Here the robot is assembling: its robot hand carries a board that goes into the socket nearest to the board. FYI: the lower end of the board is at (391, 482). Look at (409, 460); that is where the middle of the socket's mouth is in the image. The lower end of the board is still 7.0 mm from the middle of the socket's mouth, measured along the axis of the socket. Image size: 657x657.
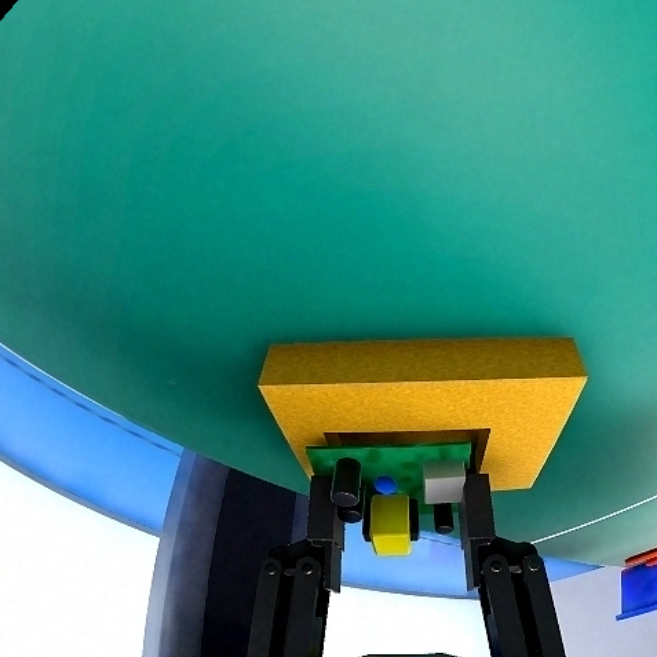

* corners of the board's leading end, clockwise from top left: (305, 445), (470, 440), (463, 509), (329, 512)
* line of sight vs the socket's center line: 62°
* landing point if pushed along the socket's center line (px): (392, 462)
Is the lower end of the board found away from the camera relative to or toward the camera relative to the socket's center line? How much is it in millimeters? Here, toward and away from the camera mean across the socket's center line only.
away, 1.5 mm
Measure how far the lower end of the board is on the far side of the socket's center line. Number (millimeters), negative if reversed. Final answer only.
1.5
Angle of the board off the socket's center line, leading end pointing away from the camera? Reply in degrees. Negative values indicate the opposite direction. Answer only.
13
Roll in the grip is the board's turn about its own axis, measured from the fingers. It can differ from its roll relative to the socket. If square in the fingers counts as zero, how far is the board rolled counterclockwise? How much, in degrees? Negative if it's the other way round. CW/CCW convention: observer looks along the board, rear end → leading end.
2
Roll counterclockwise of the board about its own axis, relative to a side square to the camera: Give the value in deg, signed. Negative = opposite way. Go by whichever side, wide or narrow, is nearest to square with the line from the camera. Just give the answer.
5
